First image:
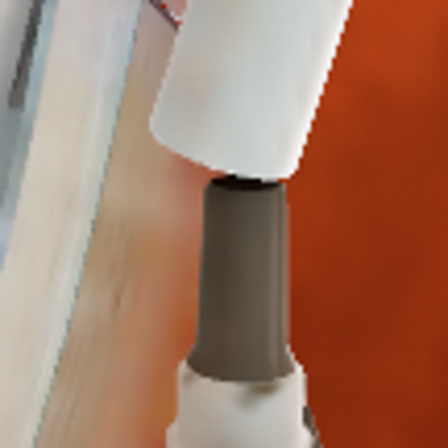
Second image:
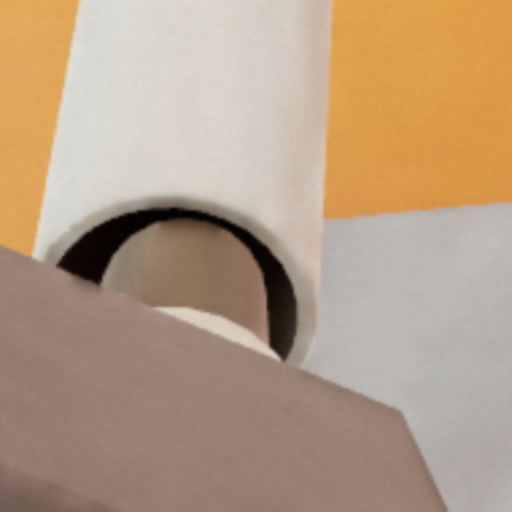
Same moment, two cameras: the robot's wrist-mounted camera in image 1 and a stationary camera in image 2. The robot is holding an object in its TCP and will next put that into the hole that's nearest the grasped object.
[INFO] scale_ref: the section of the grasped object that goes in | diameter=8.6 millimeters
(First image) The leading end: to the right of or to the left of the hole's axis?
Right
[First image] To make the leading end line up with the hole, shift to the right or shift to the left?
Left
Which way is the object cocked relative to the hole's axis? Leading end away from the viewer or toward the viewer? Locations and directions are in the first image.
Away
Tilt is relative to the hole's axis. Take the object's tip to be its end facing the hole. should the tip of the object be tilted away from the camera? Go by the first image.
no
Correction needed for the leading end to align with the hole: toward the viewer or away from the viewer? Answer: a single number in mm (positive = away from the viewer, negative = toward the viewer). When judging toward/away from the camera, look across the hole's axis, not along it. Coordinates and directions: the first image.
0.1
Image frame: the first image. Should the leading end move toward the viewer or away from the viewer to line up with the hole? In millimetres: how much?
0.1 mm away
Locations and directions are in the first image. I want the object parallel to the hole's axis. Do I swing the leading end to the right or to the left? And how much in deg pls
16° right
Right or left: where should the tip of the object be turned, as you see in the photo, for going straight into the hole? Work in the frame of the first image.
right
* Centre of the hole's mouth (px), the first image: [221, 147]
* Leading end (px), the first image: [245, 182]
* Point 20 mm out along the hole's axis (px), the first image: [164, 327]
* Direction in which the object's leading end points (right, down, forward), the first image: [0.02, -0.99, -0.14]
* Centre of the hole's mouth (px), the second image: [170, 319]
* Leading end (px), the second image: [183, 296]
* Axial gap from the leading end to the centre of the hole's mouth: 2.6 mm
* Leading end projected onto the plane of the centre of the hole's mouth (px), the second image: [186, 266]
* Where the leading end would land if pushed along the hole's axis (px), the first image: [253, 158]
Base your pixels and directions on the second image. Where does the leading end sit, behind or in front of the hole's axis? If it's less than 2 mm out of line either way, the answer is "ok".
In front
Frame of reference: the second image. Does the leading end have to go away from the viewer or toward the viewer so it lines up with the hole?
Away
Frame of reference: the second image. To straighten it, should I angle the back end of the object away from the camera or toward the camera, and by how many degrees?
Away from the camera, 16 degrees
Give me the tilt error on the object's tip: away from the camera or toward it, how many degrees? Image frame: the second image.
Away from the camera, 16°
